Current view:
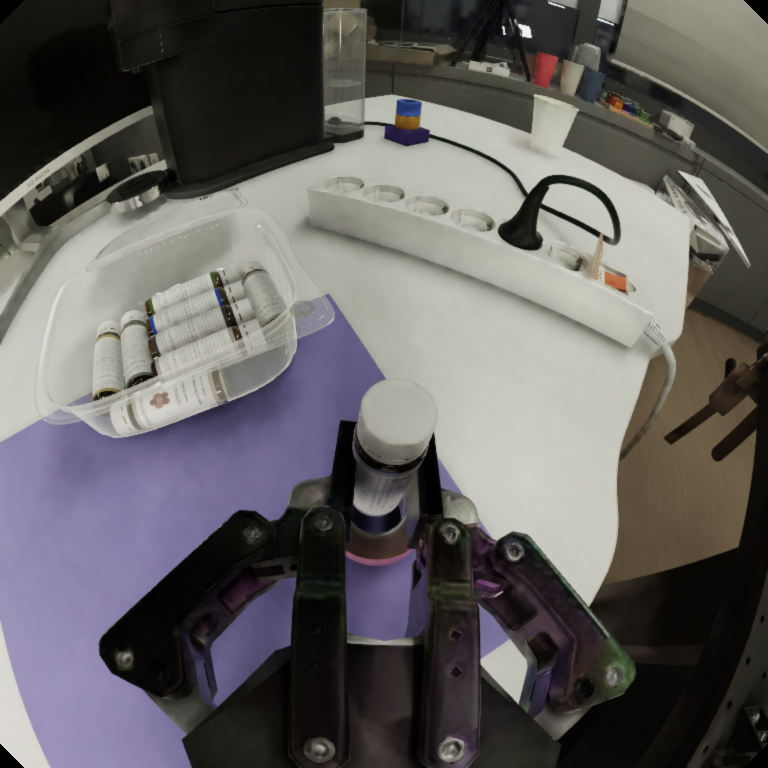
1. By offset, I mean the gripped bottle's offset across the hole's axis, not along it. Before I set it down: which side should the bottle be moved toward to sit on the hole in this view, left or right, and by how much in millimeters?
Right, 1.6 millimeters
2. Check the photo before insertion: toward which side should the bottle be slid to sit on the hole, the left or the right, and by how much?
The right, 1.6 mm
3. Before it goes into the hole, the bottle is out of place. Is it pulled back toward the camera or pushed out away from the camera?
Pushed out
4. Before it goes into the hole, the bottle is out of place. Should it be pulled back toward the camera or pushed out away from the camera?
Pulled back
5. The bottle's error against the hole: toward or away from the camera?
Away
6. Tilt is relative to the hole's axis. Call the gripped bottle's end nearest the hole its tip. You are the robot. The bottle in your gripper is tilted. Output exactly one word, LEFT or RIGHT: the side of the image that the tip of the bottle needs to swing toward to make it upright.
RIGHT
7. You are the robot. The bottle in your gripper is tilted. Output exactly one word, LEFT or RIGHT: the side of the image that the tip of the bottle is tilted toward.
LEFT
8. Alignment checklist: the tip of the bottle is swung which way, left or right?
left
